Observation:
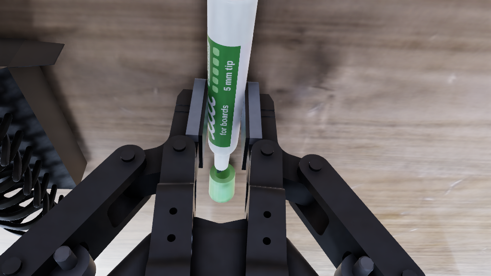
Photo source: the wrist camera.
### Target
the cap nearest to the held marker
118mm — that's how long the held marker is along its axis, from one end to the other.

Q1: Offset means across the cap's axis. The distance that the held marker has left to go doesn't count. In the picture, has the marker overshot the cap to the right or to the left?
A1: It has overshot to the left.

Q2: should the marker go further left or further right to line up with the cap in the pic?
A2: further right

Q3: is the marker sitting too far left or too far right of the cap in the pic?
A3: too far left

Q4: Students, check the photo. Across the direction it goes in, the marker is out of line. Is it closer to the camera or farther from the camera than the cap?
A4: Closer

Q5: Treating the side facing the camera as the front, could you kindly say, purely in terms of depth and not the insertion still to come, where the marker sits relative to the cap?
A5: In front of it
